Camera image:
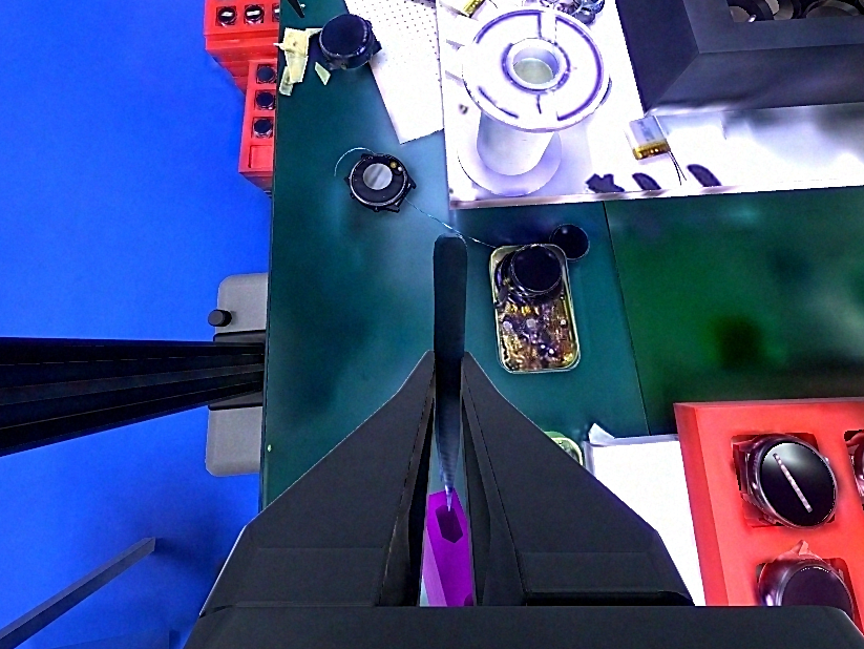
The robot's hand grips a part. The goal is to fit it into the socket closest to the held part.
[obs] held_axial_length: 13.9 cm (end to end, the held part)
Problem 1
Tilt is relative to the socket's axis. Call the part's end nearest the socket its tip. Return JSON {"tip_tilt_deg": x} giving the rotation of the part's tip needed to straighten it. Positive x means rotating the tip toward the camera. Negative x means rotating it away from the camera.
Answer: {"tip_tilt_deg": 15}

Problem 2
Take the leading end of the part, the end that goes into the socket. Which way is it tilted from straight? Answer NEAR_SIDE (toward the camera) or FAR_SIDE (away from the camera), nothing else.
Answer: FAR_SIDE

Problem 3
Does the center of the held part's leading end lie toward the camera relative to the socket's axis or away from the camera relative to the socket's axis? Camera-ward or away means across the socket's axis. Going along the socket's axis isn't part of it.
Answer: away

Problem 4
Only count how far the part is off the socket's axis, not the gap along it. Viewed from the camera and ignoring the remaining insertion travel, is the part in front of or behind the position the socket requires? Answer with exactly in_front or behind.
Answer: behind

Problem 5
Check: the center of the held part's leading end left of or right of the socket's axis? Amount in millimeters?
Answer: left, 2 mm

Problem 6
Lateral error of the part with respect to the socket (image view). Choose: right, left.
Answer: Left

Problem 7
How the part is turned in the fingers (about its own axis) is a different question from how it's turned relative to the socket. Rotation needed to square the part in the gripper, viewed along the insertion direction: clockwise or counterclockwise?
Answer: Clockwise

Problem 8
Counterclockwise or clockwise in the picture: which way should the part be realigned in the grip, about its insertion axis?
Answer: clockwise

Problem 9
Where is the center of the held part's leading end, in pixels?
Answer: (445, 494)

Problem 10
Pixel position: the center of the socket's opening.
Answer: (448, 522)

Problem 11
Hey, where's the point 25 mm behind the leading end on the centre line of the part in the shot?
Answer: (445, 467)

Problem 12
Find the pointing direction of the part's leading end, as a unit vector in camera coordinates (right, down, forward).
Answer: [-0.02, 0.85, 0.53]

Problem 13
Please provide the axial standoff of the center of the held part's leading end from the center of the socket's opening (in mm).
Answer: 10 mm

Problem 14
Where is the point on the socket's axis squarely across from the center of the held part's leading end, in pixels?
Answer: (449, 506)

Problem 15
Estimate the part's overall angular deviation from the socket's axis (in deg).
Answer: 15°
